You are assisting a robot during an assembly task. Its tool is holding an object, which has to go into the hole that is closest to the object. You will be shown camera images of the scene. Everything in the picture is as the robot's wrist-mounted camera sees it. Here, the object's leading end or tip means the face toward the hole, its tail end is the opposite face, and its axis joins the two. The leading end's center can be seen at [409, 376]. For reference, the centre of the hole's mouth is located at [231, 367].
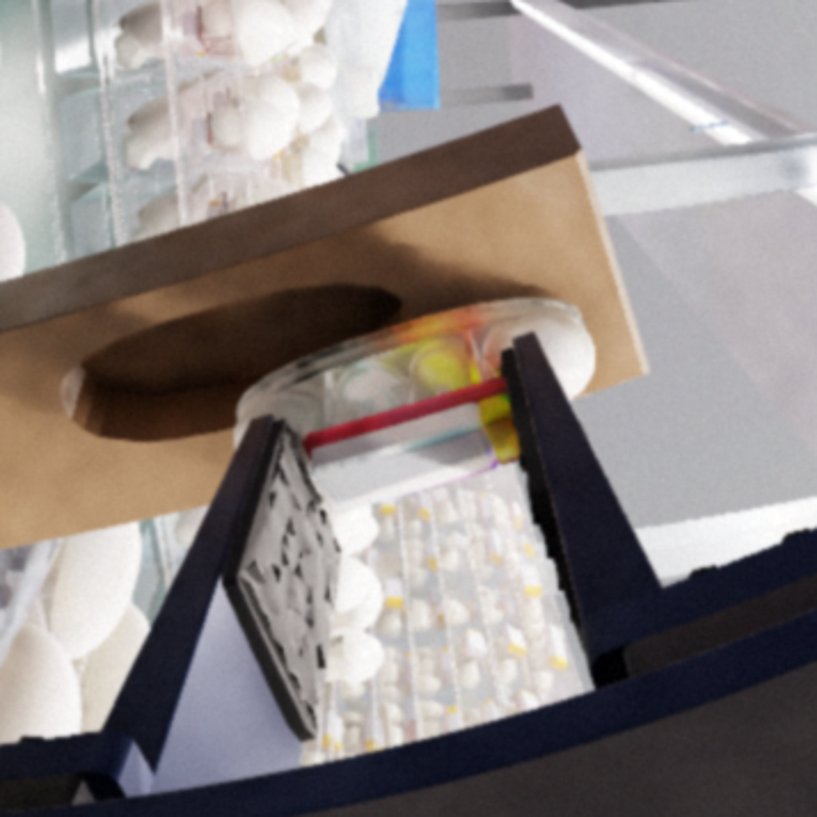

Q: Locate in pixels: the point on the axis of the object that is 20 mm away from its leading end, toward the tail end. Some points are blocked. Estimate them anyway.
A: [418, 454]
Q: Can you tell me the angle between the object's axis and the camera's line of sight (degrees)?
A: 37 deg
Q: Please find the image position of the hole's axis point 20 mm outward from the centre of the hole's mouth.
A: [222, 441]
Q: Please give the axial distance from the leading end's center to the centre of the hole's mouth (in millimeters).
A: 3.1 mm
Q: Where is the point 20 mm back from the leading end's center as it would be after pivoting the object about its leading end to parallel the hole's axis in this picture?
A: [418, 452]
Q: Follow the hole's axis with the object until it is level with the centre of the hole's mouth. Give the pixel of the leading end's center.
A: [408, 366]
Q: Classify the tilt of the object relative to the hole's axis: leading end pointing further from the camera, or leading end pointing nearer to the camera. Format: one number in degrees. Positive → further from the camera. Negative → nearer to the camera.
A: -1
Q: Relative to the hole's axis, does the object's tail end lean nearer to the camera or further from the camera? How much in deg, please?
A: Further, 1 deg
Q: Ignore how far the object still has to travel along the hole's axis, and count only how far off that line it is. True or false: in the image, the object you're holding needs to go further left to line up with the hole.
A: True
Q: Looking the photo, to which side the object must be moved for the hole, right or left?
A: Left
